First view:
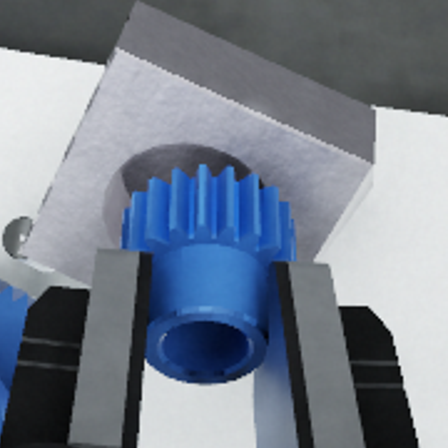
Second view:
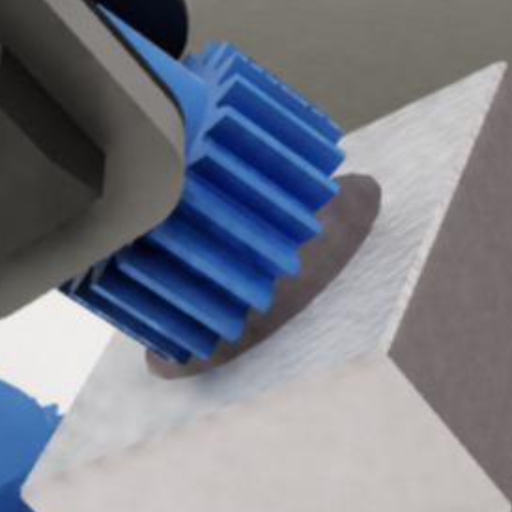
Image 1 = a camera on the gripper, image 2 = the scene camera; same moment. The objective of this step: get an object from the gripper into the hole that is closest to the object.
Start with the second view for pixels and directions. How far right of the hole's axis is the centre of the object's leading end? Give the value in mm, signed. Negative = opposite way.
1.0
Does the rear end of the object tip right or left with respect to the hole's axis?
left
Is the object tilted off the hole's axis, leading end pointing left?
no
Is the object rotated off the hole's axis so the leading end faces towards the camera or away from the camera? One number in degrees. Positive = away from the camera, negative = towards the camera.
3.2
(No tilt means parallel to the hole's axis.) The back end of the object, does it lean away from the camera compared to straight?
No
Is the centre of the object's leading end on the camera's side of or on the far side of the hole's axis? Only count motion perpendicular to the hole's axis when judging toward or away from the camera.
camera's side
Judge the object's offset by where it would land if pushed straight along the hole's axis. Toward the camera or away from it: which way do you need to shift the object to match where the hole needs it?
Away
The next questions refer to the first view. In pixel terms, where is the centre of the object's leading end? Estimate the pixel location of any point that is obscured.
(208, 225)
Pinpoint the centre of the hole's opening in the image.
(188, 218)
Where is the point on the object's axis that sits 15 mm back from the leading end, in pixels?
(206, 314)
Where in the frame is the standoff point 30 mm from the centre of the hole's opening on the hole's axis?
(150, 359)
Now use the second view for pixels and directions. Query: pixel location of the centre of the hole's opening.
(261, 272)
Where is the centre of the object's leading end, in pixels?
(249, 238)
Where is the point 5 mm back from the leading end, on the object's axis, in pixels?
(198, 203)
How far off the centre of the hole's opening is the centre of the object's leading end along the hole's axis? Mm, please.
4.1 mm
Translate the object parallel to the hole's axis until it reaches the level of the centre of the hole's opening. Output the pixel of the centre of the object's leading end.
(281, 276)
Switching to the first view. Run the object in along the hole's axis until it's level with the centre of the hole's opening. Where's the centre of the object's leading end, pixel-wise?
(212, 208)
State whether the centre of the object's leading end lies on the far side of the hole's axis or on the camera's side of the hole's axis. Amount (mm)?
2.5 mm to the camera's side
